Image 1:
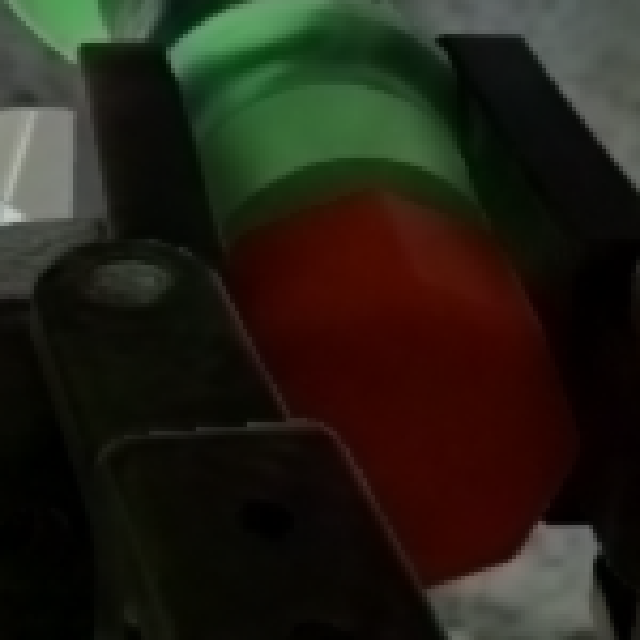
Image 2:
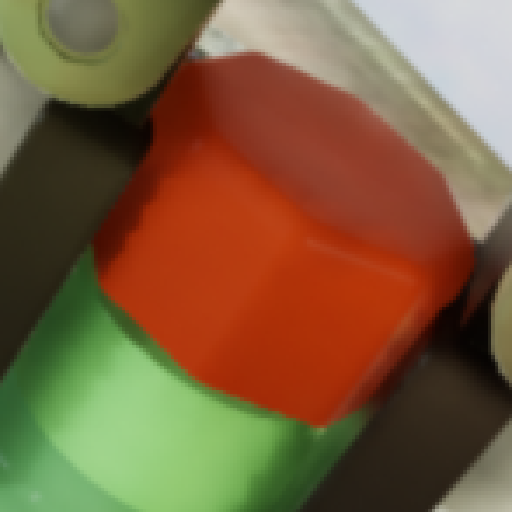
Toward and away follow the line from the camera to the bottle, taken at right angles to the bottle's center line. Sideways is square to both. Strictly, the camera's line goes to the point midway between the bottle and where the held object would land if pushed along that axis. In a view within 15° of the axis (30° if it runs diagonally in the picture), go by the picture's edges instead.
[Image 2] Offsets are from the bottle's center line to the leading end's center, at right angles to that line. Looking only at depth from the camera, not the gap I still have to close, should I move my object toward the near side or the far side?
Toward the far side.
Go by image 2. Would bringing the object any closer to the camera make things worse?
Yes
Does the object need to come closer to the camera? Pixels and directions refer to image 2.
No.
